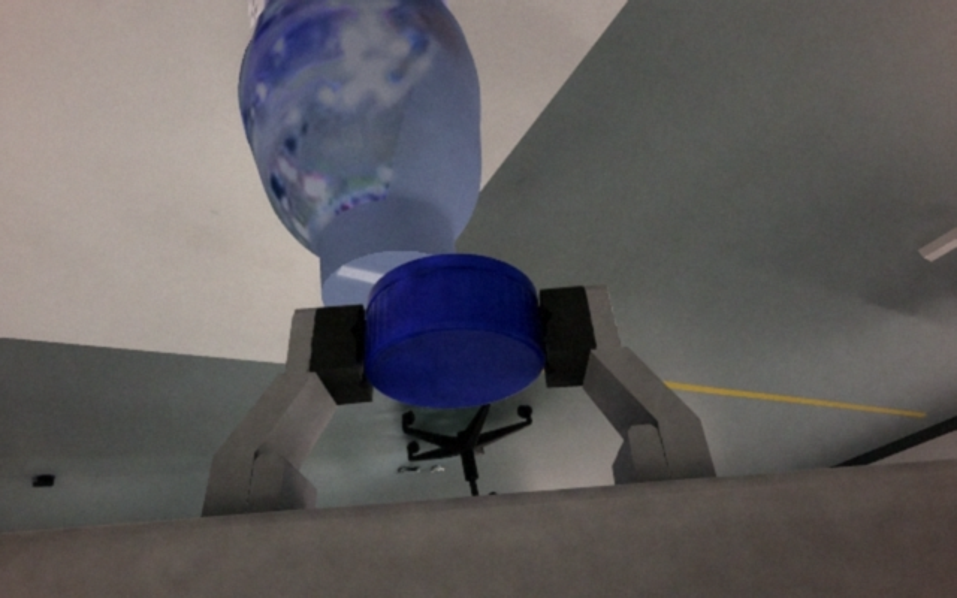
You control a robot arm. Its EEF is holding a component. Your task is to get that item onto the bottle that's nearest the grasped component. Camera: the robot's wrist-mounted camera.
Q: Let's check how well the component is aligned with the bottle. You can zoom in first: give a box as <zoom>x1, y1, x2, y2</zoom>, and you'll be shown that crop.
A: <zoom>200, 10, 680, 490</zoom>
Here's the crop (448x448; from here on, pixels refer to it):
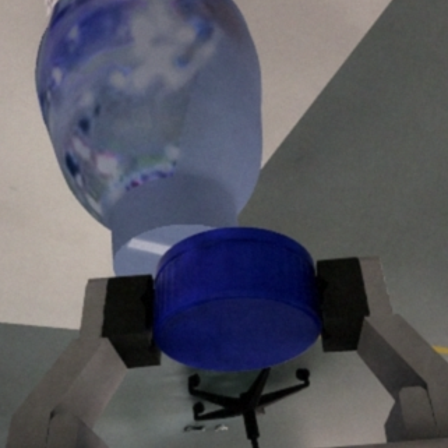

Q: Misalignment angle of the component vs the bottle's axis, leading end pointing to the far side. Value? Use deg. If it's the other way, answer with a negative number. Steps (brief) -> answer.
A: Leading end at (235, 276)
10 mm back along its center line: (237, 310)
If it were straight, that would be at (243, 309)
The difference has a component of 0.4 px to the near side
At about 2.0 px/mm, that's 0.4 / 2.0 = 0.2 mm
Its tail end leans asin(0.2 / 10) = 1° that way, so its leading end points to the far side
Answer: 1

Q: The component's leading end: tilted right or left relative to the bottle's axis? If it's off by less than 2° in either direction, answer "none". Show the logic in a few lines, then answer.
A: Leading end at (235, 276)
10 mm back along its center line: (237, 310)
If it were straight, that would be at (243, 309)
The difference has a component of 5.4 px left
At about 4.09 px/mm, that's 5.4 / 4.09 = 1.3 mm
Its tail end leans asin(1.3 / 10) = 7° that way, so its leading end points right
Answer: Right

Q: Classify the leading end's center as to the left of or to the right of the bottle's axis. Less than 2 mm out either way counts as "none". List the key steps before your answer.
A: Leading end at (235, 276), bottle at (180, 264)
Gap along the axis ≈ 8.9 mm
Pushed straight on, it lands at (229, 248)
Its miss has a component of 51.2 px right
Scale that way ≈ 3.79 px/mm
Offset = 51.2 / 3.79 = 13.5 mm
Answer: Right

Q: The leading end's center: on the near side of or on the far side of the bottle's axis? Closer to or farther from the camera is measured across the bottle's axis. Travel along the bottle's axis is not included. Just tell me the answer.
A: Near side

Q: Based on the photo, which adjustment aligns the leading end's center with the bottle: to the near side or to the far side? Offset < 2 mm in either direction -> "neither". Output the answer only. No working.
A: Far side

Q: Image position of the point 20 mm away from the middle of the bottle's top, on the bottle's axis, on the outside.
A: (190, 330)

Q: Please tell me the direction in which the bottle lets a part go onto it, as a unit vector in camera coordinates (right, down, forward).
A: [-0.20, -0.82, 0.54]

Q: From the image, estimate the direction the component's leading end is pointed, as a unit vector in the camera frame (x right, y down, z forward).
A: [-0.07, -0.82, 0.57]
